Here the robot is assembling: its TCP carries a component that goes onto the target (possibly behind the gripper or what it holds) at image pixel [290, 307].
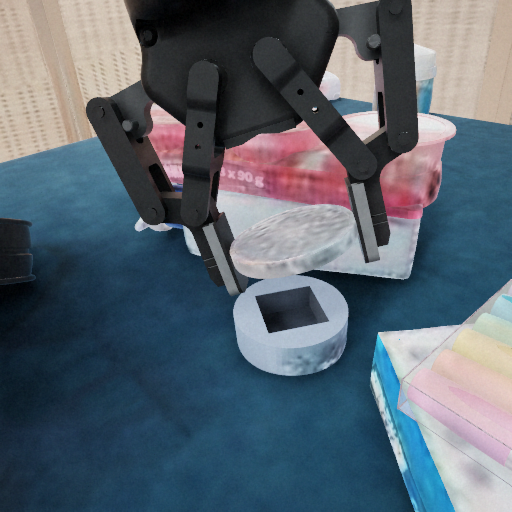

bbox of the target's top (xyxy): [233, 275, 347, 348]
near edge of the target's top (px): (291, 348)
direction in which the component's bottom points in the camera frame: [0.31, 0.86, 0.40]
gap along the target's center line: 37.4 mm
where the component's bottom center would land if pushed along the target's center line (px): (295, 306)
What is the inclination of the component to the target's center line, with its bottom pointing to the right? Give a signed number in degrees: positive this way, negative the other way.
14
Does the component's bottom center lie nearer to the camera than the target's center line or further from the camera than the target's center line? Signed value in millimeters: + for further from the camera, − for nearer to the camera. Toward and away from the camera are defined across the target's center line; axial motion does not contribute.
0.6
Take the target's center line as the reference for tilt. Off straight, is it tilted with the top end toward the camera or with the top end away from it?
Top away
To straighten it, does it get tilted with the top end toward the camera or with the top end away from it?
Top toward
